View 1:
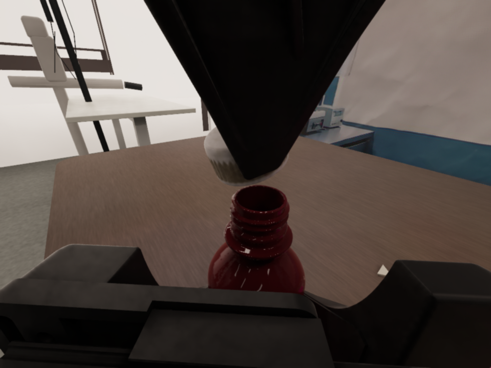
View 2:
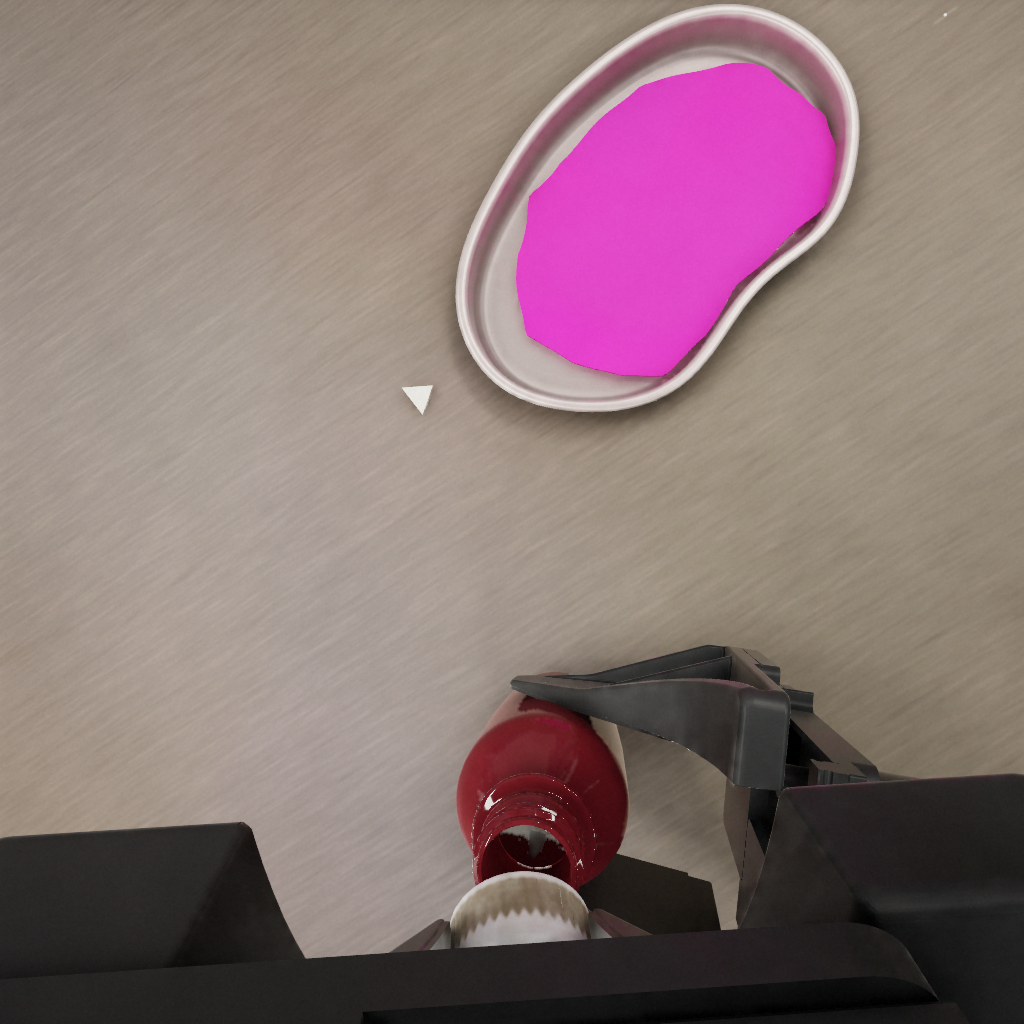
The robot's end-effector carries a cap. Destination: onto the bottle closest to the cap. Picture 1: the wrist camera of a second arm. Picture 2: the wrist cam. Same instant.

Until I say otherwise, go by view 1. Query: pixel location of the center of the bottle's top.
(260, 197)
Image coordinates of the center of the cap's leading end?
(251, 161)
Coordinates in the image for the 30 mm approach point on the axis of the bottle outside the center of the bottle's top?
(263, 129)
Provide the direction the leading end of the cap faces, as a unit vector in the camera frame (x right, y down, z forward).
[0.30, 0.74, 0.60]
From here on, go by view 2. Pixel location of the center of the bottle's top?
(526, 871)
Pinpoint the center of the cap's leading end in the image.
(520, 929)
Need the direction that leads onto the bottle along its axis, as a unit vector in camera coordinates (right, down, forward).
[0.12, 0.08, 0.99]
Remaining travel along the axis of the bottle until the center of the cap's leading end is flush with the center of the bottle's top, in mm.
17.3 mm
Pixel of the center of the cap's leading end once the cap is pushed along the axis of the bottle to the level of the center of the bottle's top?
(527, 891)
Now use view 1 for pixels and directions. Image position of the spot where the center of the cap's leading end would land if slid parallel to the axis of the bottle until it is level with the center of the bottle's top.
(250, 197)
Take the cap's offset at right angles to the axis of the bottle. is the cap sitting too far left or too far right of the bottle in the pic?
too far left
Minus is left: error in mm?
-4.4 mm
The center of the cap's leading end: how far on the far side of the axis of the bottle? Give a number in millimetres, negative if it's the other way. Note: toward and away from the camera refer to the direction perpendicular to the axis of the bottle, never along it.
-1.0
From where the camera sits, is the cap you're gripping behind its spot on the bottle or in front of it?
In front
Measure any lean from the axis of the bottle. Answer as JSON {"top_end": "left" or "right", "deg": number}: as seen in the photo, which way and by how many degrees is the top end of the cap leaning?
{"top_end": "left", "deg": 17}
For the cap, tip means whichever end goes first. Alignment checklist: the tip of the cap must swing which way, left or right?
left
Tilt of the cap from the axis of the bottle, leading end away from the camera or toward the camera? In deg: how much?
Away, 13 degrees
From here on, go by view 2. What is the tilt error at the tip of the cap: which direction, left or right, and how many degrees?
Left, 14°
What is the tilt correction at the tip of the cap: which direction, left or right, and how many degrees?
Right, 14°
